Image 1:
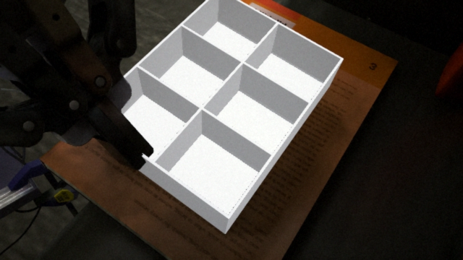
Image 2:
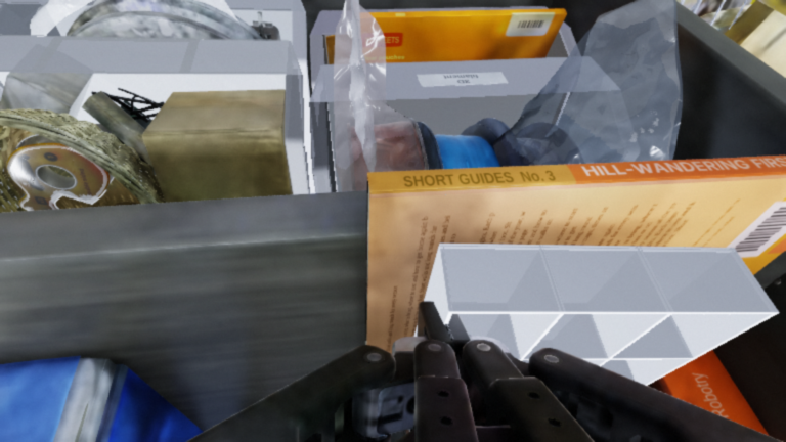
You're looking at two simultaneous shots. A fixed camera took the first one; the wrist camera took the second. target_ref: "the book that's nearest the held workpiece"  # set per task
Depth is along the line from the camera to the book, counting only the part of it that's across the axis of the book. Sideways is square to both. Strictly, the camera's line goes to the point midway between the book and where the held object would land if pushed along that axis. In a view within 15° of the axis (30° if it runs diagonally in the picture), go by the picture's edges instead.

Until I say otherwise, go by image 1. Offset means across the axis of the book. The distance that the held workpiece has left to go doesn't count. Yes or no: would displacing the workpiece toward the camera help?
No

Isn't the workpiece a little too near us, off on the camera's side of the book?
Yes

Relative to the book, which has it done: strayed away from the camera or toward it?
toward

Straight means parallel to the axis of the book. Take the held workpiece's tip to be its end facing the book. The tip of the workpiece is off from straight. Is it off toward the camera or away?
away

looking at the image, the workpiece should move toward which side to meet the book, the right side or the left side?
the right side

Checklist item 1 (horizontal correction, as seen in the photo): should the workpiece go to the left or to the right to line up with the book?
Right

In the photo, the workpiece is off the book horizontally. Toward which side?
The left side
